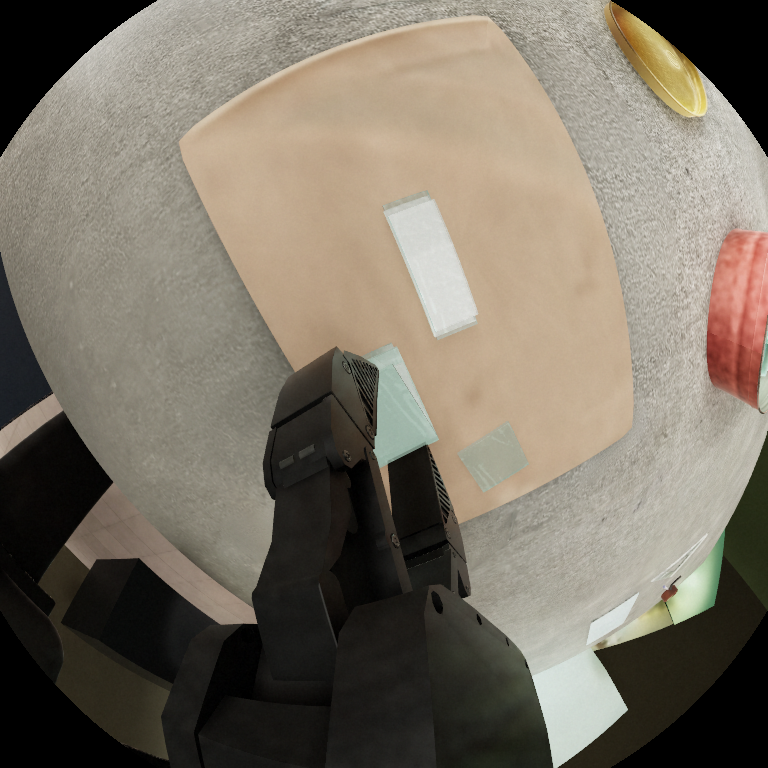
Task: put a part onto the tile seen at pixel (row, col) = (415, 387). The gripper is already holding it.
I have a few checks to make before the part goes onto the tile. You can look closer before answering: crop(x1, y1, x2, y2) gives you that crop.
crop(240, 280, 440, 480)
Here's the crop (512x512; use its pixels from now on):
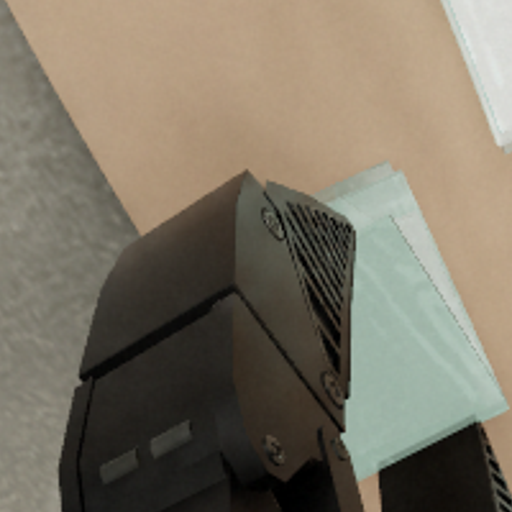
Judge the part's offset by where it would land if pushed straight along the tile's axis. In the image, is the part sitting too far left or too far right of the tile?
Left
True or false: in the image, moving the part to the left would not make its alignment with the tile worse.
False
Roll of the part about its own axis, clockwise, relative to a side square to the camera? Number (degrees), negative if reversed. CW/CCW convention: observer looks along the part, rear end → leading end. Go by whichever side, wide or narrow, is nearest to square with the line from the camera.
-30
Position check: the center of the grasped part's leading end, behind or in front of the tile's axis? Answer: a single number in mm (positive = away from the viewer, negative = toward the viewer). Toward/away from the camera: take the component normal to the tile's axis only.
-5.4
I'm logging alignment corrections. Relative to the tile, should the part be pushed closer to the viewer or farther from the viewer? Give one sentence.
It should be pushed farther from the viewer.
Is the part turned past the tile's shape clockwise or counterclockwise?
counterclockwise
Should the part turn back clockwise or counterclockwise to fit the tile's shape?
clockwise
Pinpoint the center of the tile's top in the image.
[378, 347]
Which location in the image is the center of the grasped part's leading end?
[366, 358]
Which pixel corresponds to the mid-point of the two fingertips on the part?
[367, 349]
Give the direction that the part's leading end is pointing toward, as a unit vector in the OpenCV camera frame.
[-0.02, -0.38, 0.93]
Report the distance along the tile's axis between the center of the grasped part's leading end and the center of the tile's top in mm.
14.3 mm
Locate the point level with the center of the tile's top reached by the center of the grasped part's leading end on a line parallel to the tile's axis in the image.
[361, 330]
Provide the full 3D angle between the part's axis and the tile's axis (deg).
3°
